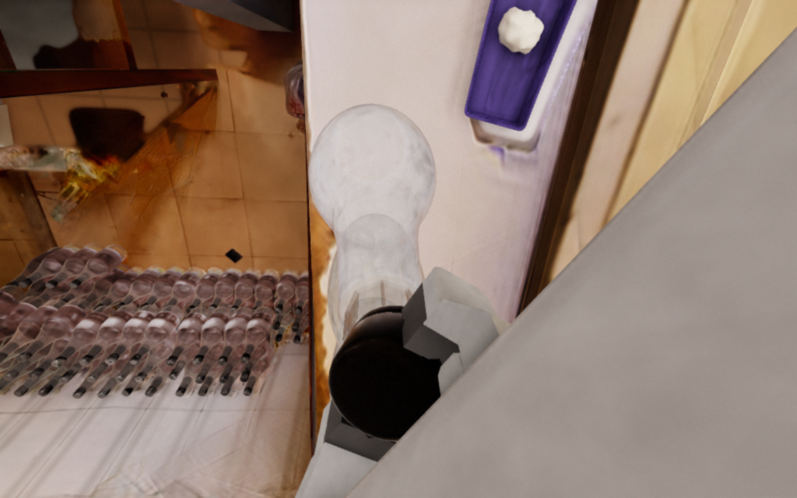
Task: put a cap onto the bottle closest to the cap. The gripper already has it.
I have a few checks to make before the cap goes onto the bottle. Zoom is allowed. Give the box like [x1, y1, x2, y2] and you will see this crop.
[320, 270, 530, 480]
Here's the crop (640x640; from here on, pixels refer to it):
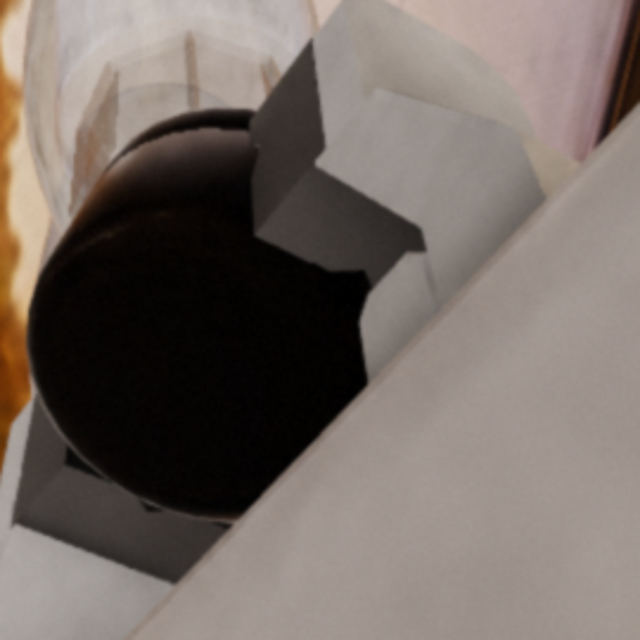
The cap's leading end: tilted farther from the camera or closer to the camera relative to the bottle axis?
Farther
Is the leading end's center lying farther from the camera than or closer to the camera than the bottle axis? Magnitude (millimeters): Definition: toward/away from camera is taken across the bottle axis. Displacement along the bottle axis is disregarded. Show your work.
Leading end at (243, 251), bottle at (196, 210)
Gap along the axis ≈ 6.5 mm
Pushed straight on, it lands at (237, 204)
Its miss has a component of 1.6 px closer to the camera
Scale that way ≈ 7.8 px/mm
Offset = 1.6 / 7.8 = 0.2 mm
So: Closer, 0.2 mm
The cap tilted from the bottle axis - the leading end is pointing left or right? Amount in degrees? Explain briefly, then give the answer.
Leading end at (243, 251)
10 mm back along its center line: (219, 318)
If it were straight, that would be at (252, 335)
The difference has a component of 32.1 px left
At about 11.75 px/mm, that's 32.1 / 11.75 = 2.7 mm
Its back end leans asin(2.7 / 10) = 16° that way, so its leading end points right
So: Right, 16 deg
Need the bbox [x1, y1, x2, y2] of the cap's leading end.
[91, 105, 405, 385]
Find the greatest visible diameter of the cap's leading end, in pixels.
323 px
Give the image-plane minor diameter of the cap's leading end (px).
269 px
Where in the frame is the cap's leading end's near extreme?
(240, 105)
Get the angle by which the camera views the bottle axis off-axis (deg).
42 deg
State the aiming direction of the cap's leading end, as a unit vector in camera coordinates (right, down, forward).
[0.21, -0.29, 0.93]
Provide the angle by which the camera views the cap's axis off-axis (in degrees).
36 deg
